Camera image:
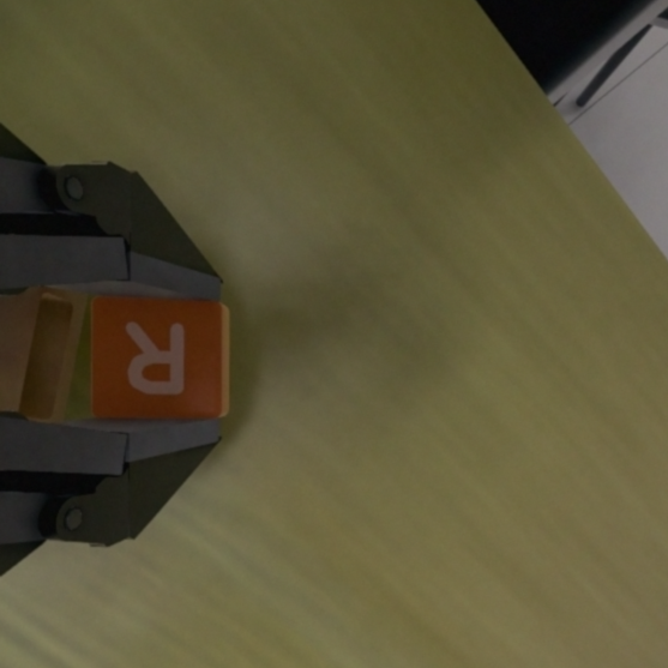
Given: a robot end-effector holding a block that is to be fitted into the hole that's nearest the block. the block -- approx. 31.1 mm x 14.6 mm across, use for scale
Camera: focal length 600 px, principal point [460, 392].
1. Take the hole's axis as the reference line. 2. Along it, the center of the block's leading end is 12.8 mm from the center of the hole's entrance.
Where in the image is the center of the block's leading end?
[99, 358]
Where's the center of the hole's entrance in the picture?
[46, 358]
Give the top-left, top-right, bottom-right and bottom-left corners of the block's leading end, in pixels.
[88, 295], [109, 302], [109, 415], [88, 418]
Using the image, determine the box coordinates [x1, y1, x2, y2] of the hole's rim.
[16, 290, 74, 420]
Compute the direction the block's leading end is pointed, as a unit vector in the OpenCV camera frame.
[-0.98, -0.01, -0.21]
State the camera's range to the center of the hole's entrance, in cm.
18.9 cm
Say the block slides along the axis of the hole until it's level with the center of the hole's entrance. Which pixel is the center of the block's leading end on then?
[47, 350]
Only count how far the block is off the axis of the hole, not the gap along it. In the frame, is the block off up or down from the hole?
up
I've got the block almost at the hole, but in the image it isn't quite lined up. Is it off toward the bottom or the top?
top
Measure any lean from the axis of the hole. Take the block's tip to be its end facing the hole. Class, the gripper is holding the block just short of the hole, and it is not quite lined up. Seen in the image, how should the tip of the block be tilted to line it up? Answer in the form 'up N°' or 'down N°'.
up 8°
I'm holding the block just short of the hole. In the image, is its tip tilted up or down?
Down
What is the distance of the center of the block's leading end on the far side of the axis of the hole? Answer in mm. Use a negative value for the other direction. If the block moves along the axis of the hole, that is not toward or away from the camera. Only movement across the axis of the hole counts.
-0.5
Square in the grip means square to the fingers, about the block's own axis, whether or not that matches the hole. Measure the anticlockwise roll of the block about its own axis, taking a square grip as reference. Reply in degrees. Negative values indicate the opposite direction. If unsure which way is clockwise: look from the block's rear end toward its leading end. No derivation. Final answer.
-1
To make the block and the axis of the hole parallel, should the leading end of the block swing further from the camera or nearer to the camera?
Further
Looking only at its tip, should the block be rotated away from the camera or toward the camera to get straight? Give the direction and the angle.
Away from the camera, 5°
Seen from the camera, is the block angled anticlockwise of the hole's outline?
Yes
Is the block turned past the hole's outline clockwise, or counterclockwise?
counterclockwise
